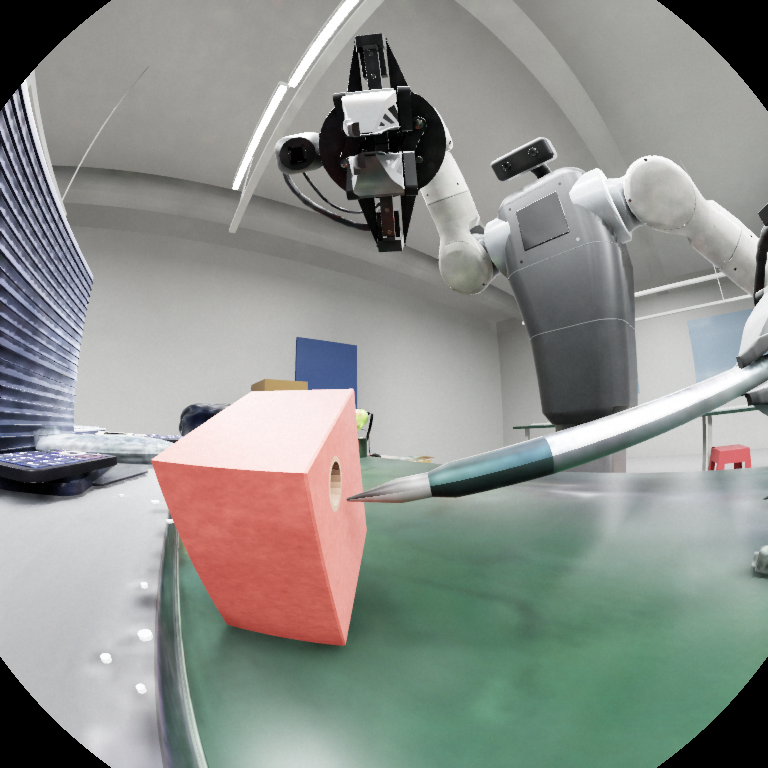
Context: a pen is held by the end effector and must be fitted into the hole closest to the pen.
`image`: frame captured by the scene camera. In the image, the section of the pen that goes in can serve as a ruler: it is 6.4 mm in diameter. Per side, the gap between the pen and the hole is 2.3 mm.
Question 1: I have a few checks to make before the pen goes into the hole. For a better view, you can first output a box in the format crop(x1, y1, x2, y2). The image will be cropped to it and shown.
crop(300, 400, 480, 580)
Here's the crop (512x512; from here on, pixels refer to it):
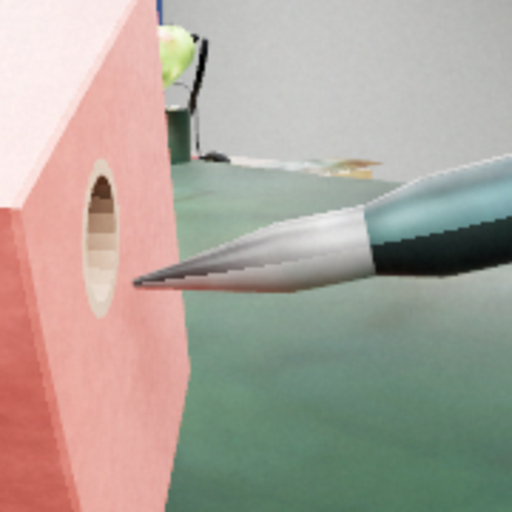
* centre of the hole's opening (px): [102, 238]
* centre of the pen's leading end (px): [133, 283]
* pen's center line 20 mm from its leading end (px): [343, 246]
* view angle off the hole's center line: 77 degrees
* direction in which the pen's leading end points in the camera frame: [-0.97, 0.22, 0.11]
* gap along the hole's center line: 1.1 mm
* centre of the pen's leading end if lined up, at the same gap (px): [115, 238]
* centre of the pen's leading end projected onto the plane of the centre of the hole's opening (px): [121, 283]
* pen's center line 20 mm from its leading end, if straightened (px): [347, 283]

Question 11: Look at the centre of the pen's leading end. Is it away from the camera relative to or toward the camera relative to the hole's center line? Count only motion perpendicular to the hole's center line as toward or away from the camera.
away

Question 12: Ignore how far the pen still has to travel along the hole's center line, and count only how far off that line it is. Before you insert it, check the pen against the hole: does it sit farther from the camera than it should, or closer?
Farther

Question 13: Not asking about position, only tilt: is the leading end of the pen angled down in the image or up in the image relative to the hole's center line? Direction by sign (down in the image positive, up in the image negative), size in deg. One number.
10

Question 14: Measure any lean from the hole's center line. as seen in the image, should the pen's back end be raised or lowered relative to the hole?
it should be lowered.

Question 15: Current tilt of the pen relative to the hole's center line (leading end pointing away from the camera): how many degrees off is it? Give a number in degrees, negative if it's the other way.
5

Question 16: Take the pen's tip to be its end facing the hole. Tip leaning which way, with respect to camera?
Away from the camera.
